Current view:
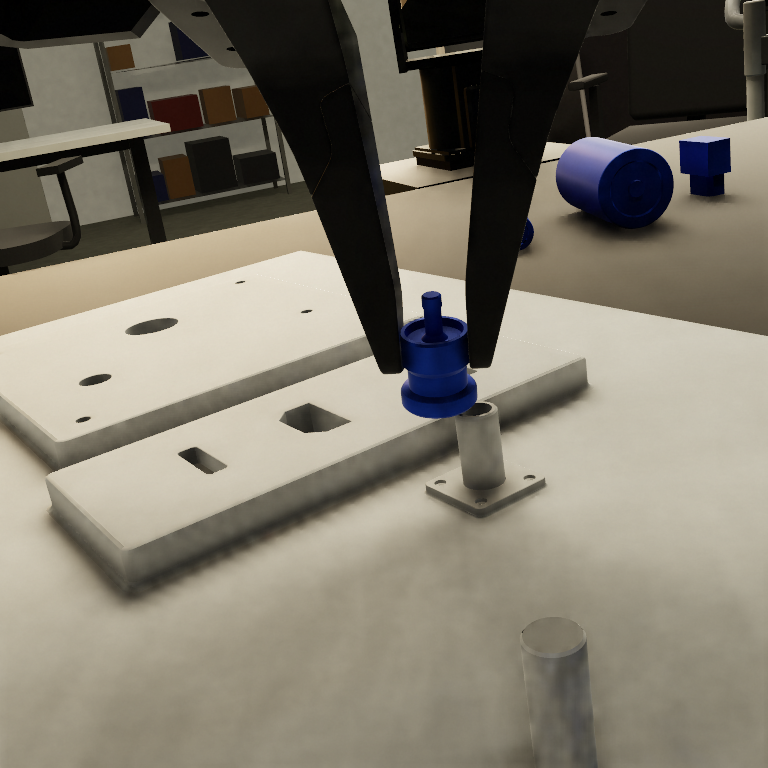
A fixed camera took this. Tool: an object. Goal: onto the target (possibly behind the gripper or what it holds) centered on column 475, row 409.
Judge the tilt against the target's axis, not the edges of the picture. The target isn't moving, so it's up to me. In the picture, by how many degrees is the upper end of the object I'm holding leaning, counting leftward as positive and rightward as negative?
-3°
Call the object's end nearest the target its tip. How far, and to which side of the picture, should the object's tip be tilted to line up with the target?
3° to the right
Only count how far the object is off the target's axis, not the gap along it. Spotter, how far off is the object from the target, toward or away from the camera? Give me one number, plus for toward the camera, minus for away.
-1.5 mm
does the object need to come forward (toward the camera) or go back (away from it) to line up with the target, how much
forward, 1.5 mm
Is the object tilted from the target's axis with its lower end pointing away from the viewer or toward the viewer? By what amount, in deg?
8° away
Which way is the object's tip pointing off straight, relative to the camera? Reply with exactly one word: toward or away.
away
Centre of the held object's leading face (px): (439, 400)
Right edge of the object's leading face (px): (477, 397)
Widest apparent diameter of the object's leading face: 76 px
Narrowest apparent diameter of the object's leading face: 37 px
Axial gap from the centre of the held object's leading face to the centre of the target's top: 2.1 mm
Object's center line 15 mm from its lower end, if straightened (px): (429, 326)
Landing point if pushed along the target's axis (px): (441, 410)
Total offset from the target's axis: 6.7 mm
